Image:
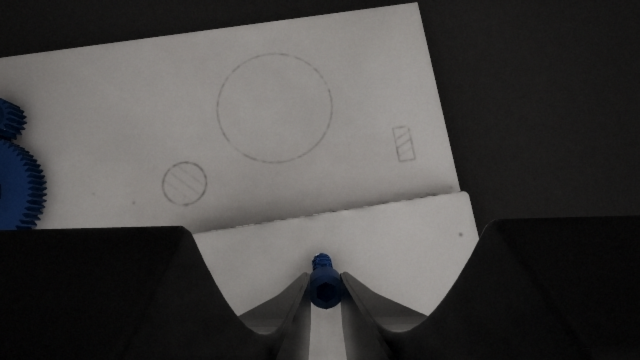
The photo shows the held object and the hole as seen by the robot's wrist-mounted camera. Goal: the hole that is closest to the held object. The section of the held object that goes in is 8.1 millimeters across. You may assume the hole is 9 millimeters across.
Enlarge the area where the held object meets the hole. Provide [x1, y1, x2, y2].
[270, 210, 370, 310]
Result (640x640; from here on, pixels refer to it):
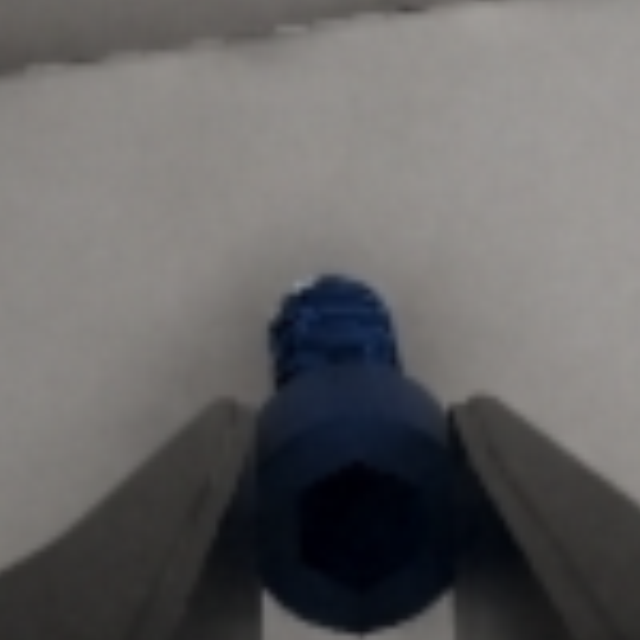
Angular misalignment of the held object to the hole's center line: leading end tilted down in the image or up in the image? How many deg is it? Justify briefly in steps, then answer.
Leading end at (332, 334)
20 mm back along its center line: (350, 462)
If it were straight, that would be at (339, 351)
The difference has a component of 112.3 px down in the image
At about 17.9 px/mm, that's 112.3 / 17.9 = 6.3 mm
Its back end leans asin(6.3 / 20) = 18° that way, so its leading end points up in the image
Final answer: Up, 18 deg
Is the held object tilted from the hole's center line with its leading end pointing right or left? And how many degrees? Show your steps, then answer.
Leading end at (332, 334)
20 mm back along its center line: (350, 462)
If it were straight, that would be at (339, 351)
The difference has a component of 10.6 px right
At about 17.37 px/mm, that's 10.6 / 17.37 = 0.6 mm
Its back end leans asin(0.6 / 20) = 2° that way, so its leading end points left
Final answer: Left, 2 deg
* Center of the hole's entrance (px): (330, 340)
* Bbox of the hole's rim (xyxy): [268, 276, 393, 404]
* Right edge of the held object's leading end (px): (394, 333)
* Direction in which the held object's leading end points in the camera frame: [-0.05, -0.14, 0.99]
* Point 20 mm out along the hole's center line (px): (337, 357)
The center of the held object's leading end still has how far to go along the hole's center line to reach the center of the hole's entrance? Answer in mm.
Unclear from nearly end-on: about 6 to 24 mm. A look from the side would help.
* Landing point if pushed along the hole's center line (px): (327, 323)
